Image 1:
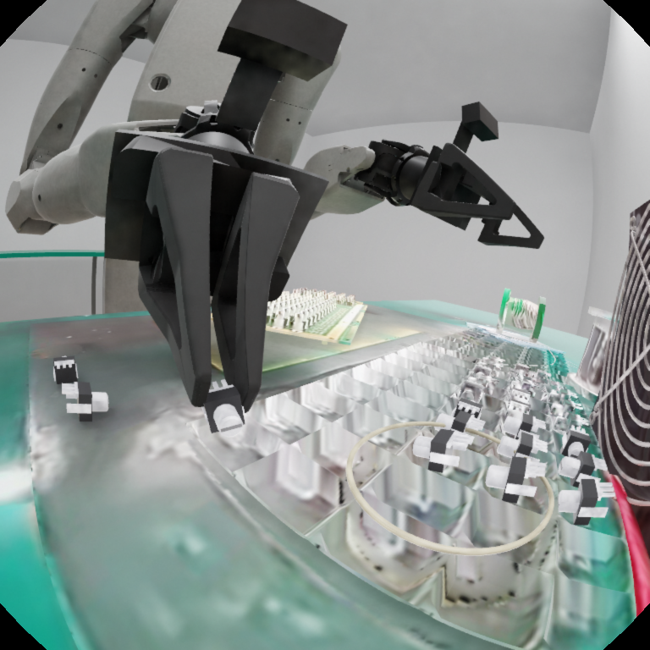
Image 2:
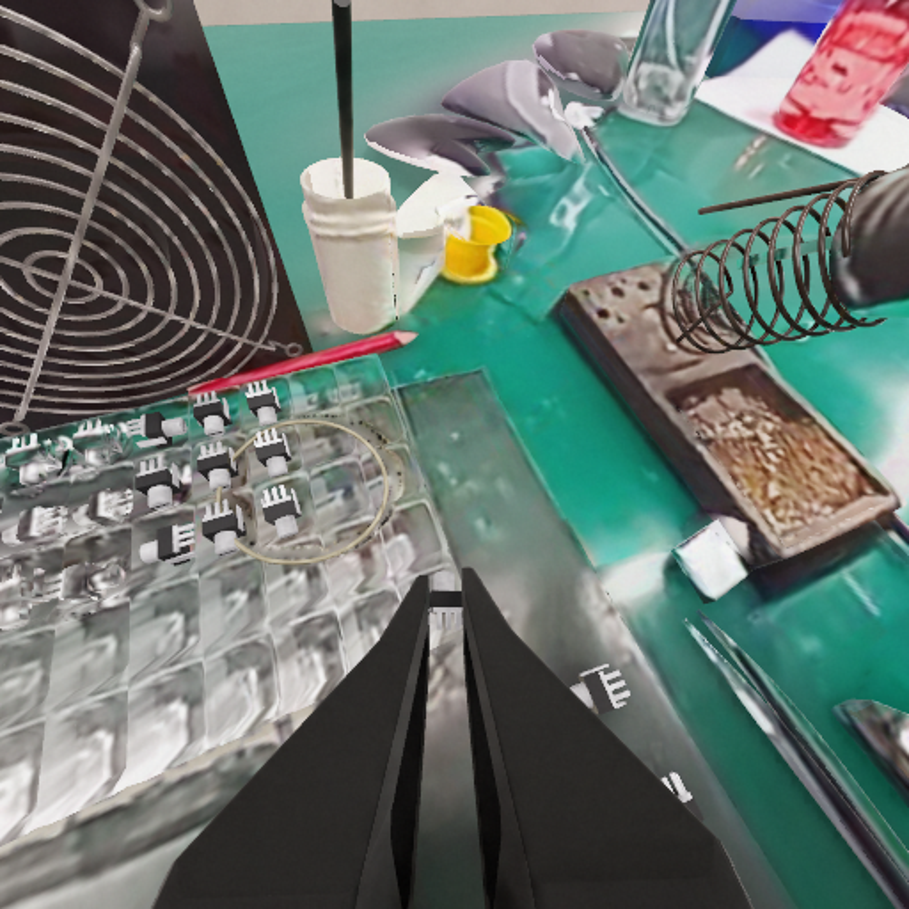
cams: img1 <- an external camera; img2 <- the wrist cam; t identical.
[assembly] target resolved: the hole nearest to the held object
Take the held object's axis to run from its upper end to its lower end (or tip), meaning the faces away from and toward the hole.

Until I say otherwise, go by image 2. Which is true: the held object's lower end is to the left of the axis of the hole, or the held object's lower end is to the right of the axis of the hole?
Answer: Right
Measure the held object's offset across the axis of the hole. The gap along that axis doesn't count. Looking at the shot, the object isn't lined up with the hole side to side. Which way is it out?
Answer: Right
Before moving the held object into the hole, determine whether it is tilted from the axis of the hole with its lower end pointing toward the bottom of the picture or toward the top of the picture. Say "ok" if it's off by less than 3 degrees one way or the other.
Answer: ok
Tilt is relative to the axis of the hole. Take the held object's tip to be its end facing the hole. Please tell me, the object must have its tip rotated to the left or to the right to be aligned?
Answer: To the right.
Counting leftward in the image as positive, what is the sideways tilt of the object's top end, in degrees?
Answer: -11°
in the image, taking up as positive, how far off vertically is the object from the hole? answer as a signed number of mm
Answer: -2.0 mm
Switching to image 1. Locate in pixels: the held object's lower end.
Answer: (226, 424)
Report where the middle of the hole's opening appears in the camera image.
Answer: (235, 435)
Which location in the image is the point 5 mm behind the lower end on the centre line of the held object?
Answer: (223, 409)
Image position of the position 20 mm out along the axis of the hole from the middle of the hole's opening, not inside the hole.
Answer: (237, 368)
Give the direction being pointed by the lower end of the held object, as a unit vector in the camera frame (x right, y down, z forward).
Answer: [0.01, 0.95, 0.32]
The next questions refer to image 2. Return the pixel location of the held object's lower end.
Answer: (441, 605)
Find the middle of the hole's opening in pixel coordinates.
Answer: (434, 599)
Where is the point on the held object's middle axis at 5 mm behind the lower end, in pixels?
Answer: (444, 602)
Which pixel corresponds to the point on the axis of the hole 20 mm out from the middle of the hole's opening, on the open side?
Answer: (435, 586)
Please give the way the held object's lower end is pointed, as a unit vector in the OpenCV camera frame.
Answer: [-0.25, 0.52, 0.82]
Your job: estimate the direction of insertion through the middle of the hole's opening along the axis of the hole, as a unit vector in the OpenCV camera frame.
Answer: [-0.06, 0.51, 0.86]
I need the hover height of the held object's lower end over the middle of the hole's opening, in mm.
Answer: 2.7
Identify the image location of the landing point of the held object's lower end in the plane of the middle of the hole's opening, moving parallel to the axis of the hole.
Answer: (440, 606)
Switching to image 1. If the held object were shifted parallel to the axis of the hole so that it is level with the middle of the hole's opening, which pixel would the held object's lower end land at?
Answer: (226, 432)
